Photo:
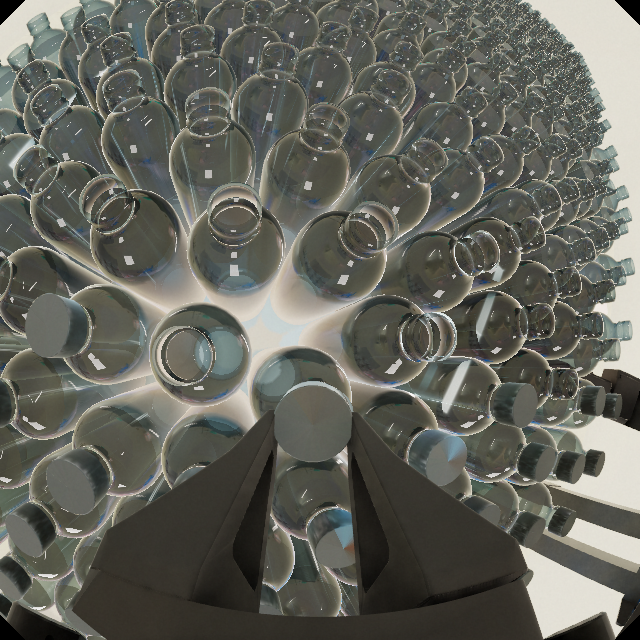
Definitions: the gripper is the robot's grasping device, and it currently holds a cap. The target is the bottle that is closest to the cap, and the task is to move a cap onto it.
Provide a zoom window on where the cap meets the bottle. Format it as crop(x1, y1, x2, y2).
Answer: crop(240, 330, 380, 470)
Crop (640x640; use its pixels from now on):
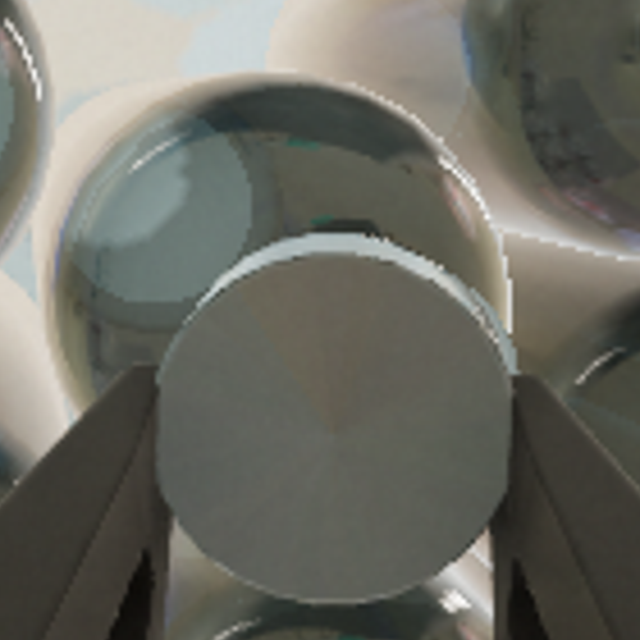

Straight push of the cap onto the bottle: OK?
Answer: No. Swing the cap's rear end 13.5 deg to the right, pivoting on its leading end. Shift the cap 7 mm to the right and 2 mm toward the bottom of the picture. Then guide it straight on.
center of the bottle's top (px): (396, 393)
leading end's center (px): (334, 391)
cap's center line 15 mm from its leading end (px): (333, 430)
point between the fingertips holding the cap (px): (333, 428)
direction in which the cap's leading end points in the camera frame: [-0.02, 0.12, 0.99]
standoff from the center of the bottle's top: 6 mm
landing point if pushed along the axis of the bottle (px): (318, 377)
